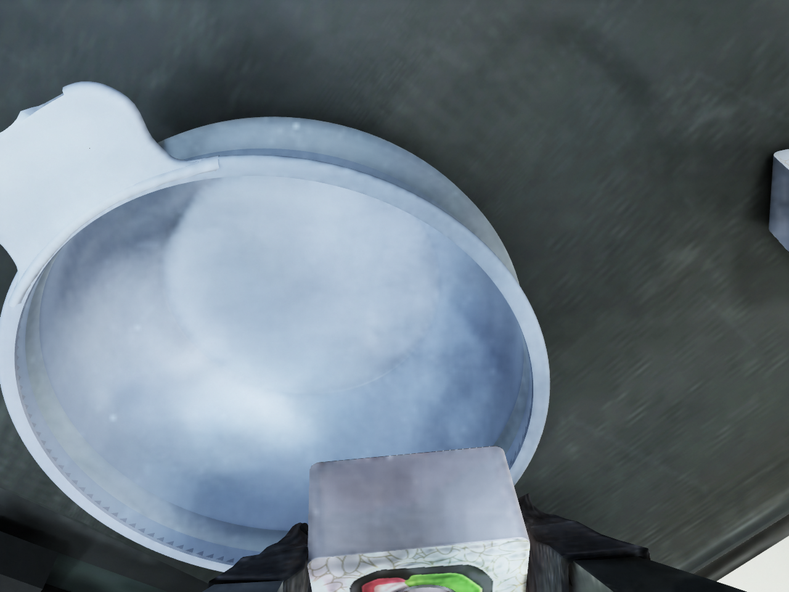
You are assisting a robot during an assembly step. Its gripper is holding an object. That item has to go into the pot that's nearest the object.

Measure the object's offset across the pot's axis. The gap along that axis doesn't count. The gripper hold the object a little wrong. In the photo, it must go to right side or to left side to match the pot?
Left side
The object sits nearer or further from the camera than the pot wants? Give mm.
Further, 10.1 mm.
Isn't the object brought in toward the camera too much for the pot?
No
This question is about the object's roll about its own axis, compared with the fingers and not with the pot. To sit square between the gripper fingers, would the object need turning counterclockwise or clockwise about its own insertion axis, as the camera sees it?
Clockwise
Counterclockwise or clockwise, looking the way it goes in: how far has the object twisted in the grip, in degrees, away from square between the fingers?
counterclockwise, 2 degrees
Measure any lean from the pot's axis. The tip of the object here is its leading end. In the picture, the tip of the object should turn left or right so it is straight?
right
